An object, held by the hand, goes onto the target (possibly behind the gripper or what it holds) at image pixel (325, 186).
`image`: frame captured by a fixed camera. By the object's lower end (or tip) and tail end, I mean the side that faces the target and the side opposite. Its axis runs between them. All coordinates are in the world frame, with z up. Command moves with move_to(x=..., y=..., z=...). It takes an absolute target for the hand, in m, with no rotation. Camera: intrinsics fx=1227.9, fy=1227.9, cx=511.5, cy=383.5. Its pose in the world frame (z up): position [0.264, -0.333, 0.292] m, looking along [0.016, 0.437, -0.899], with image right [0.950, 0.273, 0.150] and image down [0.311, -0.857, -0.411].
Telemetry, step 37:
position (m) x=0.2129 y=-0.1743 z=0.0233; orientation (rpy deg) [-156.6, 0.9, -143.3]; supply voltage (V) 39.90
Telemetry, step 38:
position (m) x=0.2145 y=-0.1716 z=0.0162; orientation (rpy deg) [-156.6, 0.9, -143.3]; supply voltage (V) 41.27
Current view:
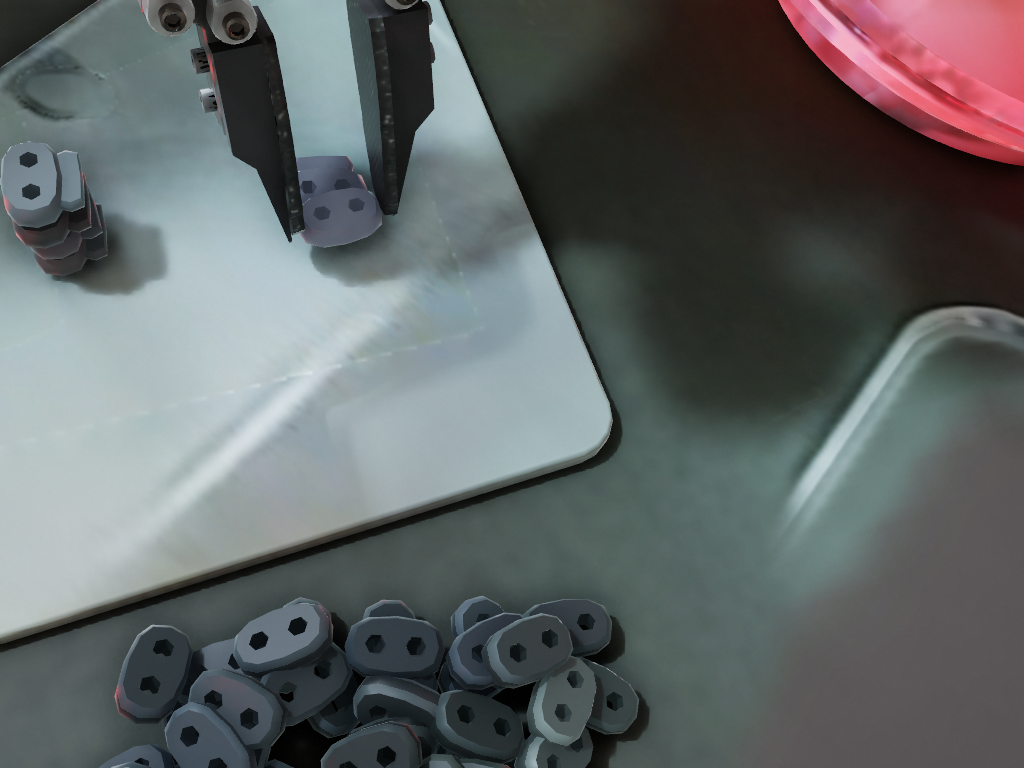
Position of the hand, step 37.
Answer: x=0.2129 y=-0.1743 z=0.0233
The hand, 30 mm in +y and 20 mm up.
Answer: move_to(x=0.2145, y=-0.1416, z=0.0362)
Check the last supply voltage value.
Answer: 41.27 V
